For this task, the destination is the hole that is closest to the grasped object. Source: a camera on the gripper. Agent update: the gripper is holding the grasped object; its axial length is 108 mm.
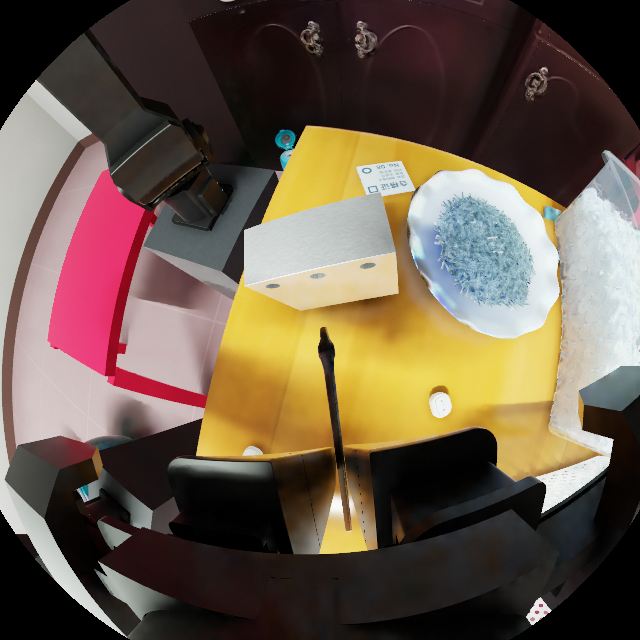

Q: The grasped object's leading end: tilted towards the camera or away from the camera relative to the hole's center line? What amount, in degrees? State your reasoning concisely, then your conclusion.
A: If it were straight, the grasped object would be seen about 82° from end-on
It's seen about 64° from end-on
Its tail end leans 82 - 64 = 18° towards the camera, so its leading end points away from the camera
Answer: Away, 18°
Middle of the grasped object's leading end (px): (323, 328)
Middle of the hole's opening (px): (317, 275)
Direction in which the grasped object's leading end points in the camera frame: [-0.11, -0.88, 0.47]
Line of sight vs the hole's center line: 70°
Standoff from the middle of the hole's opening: 31.4 mm
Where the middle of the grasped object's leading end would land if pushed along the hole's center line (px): (317, 274)
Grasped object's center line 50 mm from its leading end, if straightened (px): (333, 418)
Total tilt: 18°
